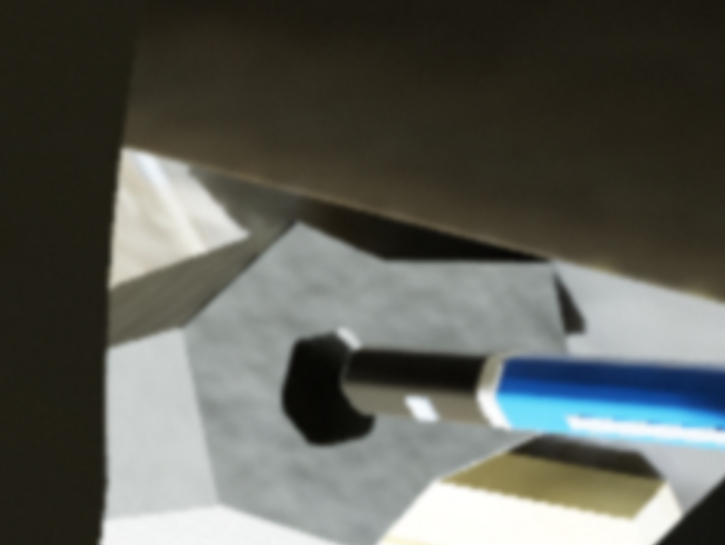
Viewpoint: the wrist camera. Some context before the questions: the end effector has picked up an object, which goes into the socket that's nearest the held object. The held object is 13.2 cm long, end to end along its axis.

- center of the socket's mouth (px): (332, 388)
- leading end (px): (361, 377)
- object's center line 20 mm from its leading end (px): (485, 387)
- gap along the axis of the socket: 9.2 mm
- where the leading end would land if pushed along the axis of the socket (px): (319, 386)
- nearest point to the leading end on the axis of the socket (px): (374, 379)

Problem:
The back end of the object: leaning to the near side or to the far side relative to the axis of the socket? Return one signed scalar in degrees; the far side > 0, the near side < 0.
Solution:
6

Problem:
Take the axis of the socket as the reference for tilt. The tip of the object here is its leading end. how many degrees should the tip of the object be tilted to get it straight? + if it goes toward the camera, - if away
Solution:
-6°

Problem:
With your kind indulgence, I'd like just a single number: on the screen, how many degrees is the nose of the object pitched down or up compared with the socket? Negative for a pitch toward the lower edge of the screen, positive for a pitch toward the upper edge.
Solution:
+10°

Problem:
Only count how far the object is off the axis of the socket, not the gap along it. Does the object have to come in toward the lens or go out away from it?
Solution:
out
